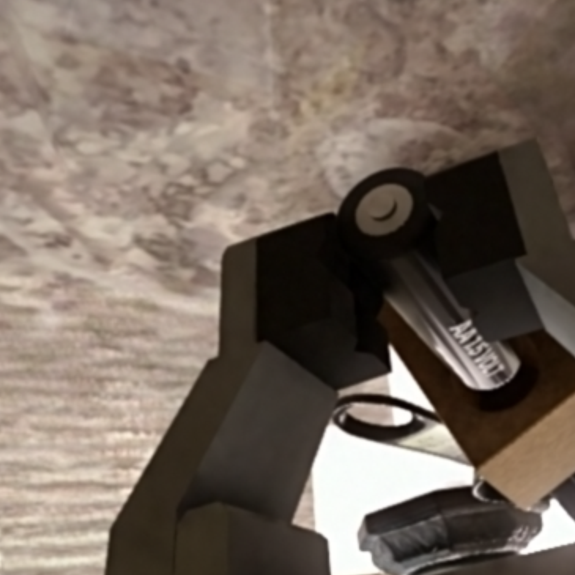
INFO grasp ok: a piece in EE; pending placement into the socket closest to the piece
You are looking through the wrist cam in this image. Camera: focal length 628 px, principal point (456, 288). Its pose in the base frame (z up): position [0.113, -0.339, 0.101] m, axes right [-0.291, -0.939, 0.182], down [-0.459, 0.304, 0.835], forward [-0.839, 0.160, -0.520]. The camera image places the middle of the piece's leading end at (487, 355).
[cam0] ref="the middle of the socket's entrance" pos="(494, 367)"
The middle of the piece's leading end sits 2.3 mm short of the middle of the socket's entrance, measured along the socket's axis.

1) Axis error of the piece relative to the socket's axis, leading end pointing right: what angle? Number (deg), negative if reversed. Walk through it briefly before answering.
Leading end at (487, 355)
50 mm back along its center line: (381, 207)
If it were straight, that would be at (385, 205)
The difference has a component of 4.0 px left
At about 7.62 px/mm, that's 4.0 / 7.62 = 0.5 mm
Its back end leans asin(0.5 / 50) = 1° that way, so its leading end points right
Final answer: +1
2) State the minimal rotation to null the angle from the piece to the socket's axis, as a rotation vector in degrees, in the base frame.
[0, 0, -1]
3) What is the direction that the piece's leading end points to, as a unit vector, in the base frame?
[-1.00, -0.01, 0.00]
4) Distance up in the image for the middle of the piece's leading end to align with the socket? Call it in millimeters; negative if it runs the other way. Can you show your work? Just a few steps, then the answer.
Leading end at (487, 355), socket at (494, 367)
Gap along the axis ≈ 2.3 mm
Pushed straight in, it lands at (490, 359)
Its miss has a component of 8.0 px up in the image
Scale that way ≈ 4.85 px/mm
Offset = 8.0 / 4.85 = 1.6 mm
Final answer: -1.6
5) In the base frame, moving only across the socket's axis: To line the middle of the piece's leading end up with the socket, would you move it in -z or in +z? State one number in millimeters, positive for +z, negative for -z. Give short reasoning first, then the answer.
Move right ≈ 0.7 mm, along [0.00, -0.98, 0.19]
Move down in the image ≈ 1.7 mm, along [0.00, 0.19, 0.98]
z: 0.7 × 0.19 + 1.7 × 0.98 = 1.8 mm
Final answer: +1.8
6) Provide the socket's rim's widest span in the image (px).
92 px
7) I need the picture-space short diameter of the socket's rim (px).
83 px
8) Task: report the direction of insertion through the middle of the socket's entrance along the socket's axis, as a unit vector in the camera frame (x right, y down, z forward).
[0.29, 0.46, 0.84]
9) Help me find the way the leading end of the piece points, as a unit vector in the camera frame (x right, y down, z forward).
[0.30, 0.46, 0.84]
